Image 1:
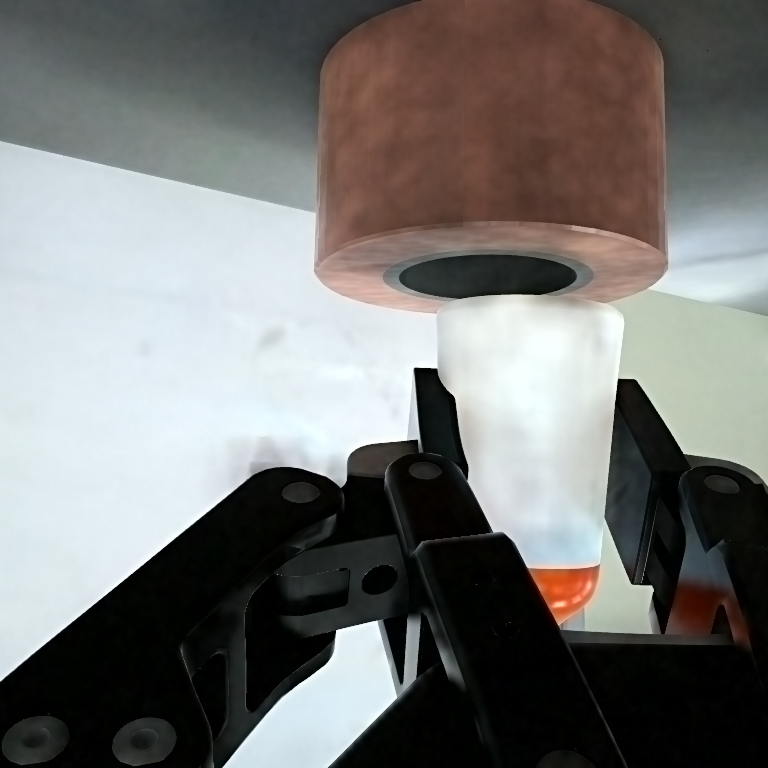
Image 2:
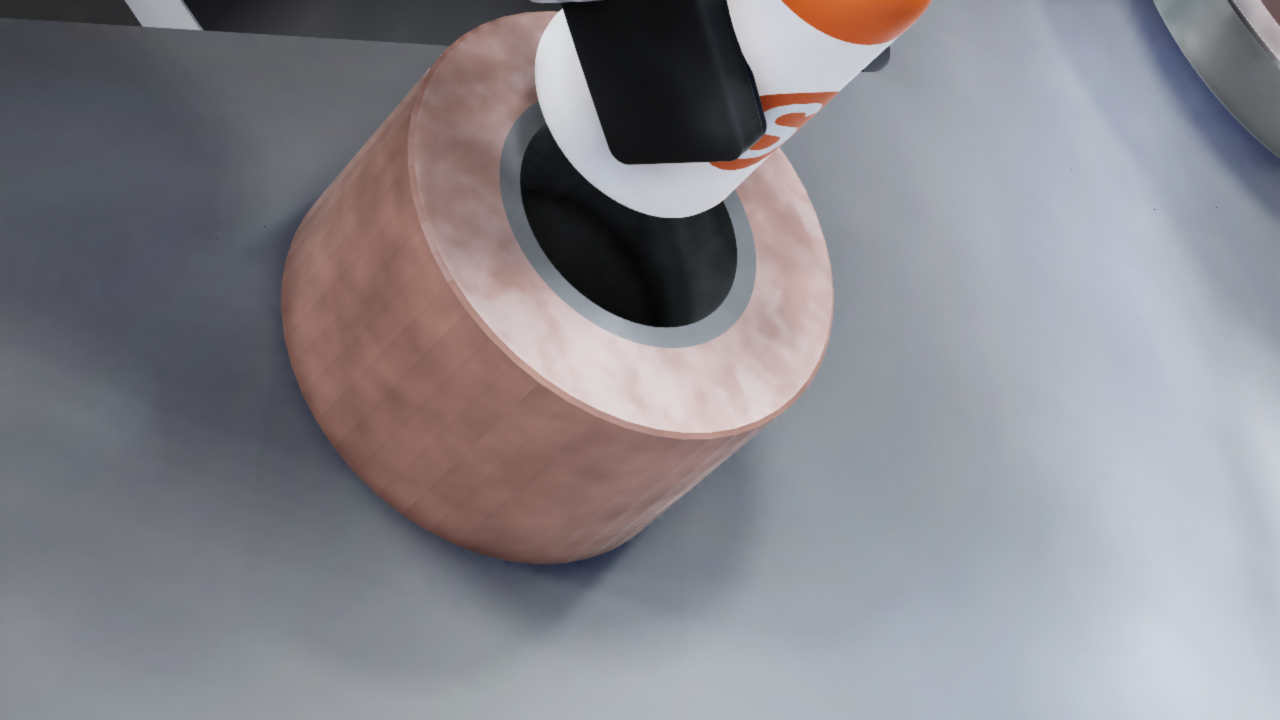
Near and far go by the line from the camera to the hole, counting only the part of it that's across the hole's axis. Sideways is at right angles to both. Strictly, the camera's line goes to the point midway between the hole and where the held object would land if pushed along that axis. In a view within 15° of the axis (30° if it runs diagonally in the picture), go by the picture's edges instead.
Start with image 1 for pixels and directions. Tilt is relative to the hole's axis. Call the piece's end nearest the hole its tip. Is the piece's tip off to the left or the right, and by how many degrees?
The right, 2°

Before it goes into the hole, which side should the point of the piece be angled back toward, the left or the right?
It should be angled back toward the left.

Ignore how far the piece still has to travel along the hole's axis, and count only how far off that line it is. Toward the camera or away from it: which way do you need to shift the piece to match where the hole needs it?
Away

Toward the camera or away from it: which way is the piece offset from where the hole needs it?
Toward

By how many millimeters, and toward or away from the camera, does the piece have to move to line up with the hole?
9.1 mm away from the camera.

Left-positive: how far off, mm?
-8.1 mm

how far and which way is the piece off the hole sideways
8.1 mm right

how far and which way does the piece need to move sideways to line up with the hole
8.1 mm left

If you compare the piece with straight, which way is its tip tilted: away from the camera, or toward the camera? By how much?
Toward the camera, 4 degrees

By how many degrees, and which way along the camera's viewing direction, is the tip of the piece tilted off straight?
4° toward the camera
